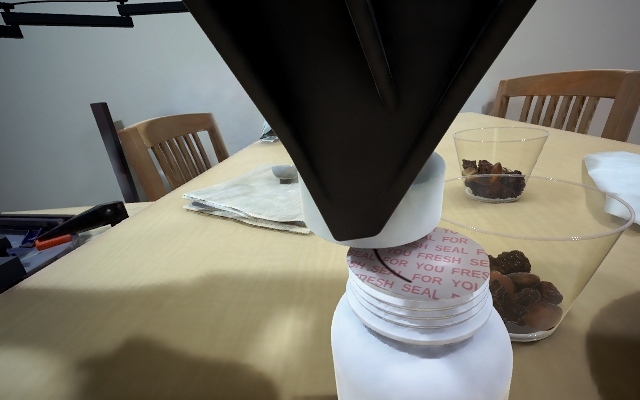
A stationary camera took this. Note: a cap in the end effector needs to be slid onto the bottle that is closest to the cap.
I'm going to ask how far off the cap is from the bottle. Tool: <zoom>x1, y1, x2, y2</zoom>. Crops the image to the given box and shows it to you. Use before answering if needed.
<zoom>200, 40, 560, 400</zoom>
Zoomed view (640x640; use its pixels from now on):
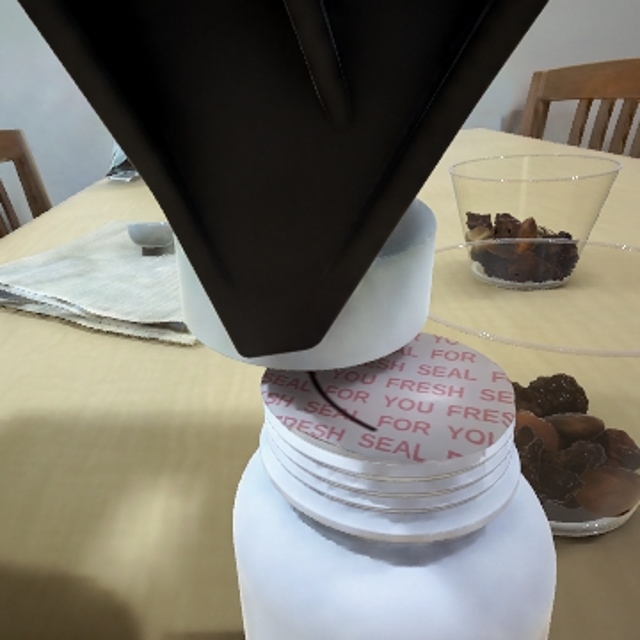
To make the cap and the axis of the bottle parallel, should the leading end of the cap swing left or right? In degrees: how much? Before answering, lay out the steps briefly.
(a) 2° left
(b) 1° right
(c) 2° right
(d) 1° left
Leading end at (300, 300)
10 mm back along its center line: (300, 251)
If it were straight, that would be at (298, 248)
The difference has a component of 2.4 px right
At about 5.64 px/mm, that's 2.4 / 5.64 = 0.4 mm
Its upper end leans asin(0.4 / 10) = 2° that way, so its leading end points left
So: c
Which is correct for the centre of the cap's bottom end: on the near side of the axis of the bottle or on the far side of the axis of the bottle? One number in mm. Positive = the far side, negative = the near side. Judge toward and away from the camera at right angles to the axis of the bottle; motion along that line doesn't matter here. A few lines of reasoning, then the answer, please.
Leading end at (300, 300), bottle at (384, 376)
Gap along the axis ≈ 5.3 mm
Pushed straight on, it lands at (302, 326)
Its miss has a component of 50.2 px to the far side
Scale that way ≈ 2.73 px/mm
Offset = 50.2 / 2.73 = 18.4 mm
So: 18.4
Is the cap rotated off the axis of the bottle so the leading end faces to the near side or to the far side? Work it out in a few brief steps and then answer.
Leading end at (300, 300)
10 mm back along its center line: (300, 251)
If it were straight, that would be at (298, 248)
The difference has a component of 1.9 px to the near side
At about 1.69 px/mm, that's 1.9 / 1.69 = 1.1 mm
Its upper end leans asin(1.1 / 10) = 6° that way, so its leading end points to the far side
So: Far side
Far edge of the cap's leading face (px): (305, 251)
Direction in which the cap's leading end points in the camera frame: [0.09, 0.89, 0.45]
